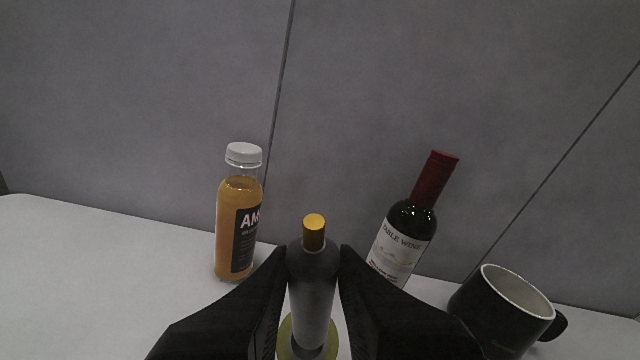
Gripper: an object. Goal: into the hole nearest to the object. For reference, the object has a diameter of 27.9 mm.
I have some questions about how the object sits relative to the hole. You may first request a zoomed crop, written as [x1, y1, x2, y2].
[230, 230, 360, 360]
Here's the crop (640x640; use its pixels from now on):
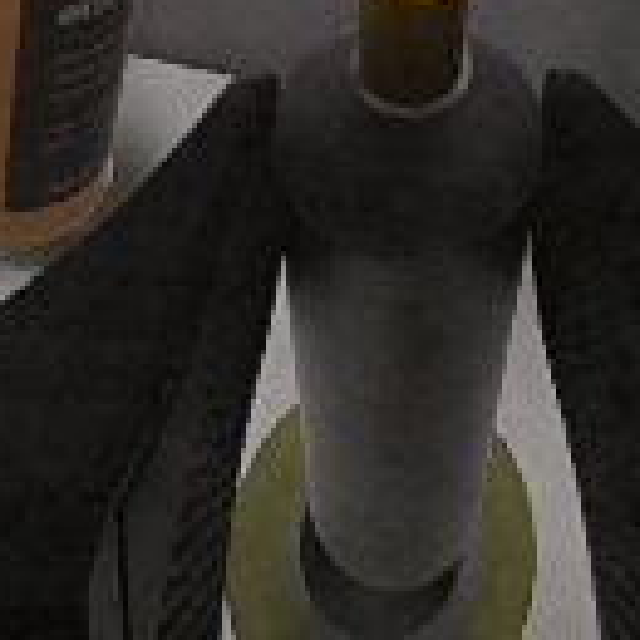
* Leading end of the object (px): x=396, y=483
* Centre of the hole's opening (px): x=381, y=537
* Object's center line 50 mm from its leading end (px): x=401, y=341
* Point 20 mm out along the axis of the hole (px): x=383, y=499
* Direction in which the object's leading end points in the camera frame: [-0.04, 0.80, 0.59]
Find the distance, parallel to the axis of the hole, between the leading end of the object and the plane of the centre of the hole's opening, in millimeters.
Unclear from nearly end-on: about 19 to 43 mm. A look from the side would help.
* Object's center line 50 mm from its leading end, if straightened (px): x=405, y=351
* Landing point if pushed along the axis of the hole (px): x=393, y=535
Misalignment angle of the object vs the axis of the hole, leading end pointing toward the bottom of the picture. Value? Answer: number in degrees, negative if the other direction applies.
+1
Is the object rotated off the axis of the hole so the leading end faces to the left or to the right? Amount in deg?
Right, 1 deg
